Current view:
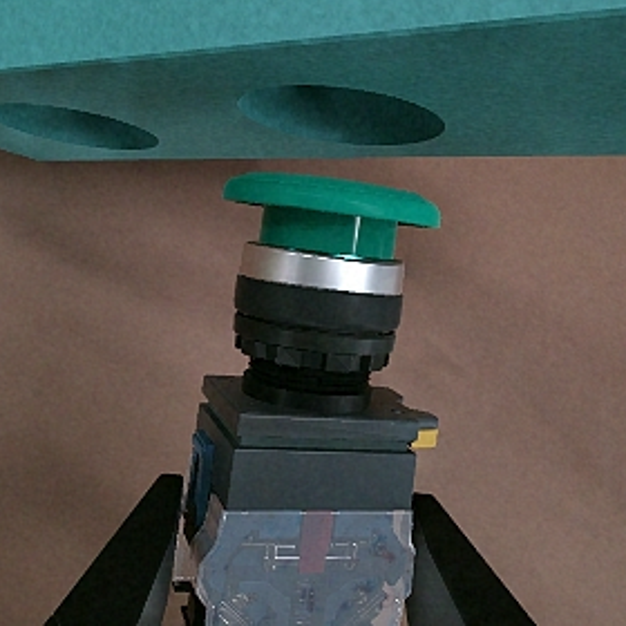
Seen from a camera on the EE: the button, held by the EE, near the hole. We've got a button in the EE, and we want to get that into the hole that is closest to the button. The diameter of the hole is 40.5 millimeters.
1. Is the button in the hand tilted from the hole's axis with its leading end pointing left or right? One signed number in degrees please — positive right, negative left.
1
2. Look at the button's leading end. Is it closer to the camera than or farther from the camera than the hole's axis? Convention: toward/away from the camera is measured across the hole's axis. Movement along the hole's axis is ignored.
Closer
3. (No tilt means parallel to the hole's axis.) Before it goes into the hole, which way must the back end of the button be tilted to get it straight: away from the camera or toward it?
The back end must be tilted 7° toward the camera.
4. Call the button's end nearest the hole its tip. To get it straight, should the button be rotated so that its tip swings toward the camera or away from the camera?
Away from the camera
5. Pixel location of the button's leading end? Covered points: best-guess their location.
[334, 179]
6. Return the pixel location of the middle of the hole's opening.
[340, 118]
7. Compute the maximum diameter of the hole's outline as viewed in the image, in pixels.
208 px
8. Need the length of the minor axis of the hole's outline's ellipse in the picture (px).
55 px
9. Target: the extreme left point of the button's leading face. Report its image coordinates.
[242, 167]
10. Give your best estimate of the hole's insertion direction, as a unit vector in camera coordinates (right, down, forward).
[0.12, -0.98, 0.17]
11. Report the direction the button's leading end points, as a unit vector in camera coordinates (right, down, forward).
[0.13, -0.99, 0.04]
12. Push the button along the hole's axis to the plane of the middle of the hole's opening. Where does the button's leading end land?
[343, 103]
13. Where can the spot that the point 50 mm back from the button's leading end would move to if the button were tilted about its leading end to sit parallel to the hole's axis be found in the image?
[299, 468]
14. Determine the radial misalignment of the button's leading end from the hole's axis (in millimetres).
11 mm
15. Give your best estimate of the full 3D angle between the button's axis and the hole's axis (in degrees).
7°
